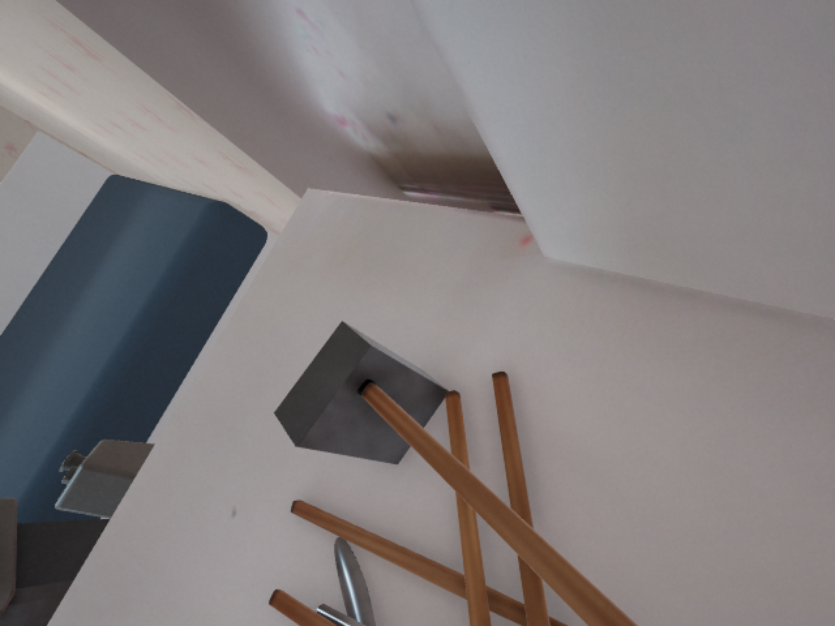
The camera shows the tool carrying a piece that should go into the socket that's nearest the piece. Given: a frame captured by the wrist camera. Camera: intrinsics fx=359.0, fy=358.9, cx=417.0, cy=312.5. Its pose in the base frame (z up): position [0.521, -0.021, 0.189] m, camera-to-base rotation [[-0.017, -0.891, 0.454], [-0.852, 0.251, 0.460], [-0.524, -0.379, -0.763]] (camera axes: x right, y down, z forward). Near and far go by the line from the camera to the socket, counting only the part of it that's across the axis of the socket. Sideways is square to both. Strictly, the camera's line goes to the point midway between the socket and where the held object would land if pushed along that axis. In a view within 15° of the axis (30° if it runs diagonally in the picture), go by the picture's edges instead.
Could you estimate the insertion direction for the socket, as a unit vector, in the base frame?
[0.67, 0.74, 0.00]
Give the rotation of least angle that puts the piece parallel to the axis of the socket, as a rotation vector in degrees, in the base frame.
[3, -2, -2]
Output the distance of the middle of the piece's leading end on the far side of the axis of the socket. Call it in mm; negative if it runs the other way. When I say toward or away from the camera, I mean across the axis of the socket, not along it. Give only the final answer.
1.0
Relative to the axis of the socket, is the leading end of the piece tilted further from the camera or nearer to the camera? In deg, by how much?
3.8° further
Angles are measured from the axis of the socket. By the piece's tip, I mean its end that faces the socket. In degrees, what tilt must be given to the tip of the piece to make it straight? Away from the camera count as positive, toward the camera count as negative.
-3.8°
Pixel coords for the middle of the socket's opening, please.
[366, 387]
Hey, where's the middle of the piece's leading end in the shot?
[368, 390]
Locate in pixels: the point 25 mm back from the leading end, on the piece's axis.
[401, 422]
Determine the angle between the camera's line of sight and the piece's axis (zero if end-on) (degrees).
47.7
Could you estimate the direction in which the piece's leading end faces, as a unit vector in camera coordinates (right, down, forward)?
[-0.63, -0.37, 0.69]
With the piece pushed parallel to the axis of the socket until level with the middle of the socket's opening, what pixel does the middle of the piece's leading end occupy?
[367, 388]
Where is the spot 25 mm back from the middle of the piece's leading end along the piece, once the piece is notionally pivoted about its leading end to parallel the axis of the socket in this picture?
[403, 424]
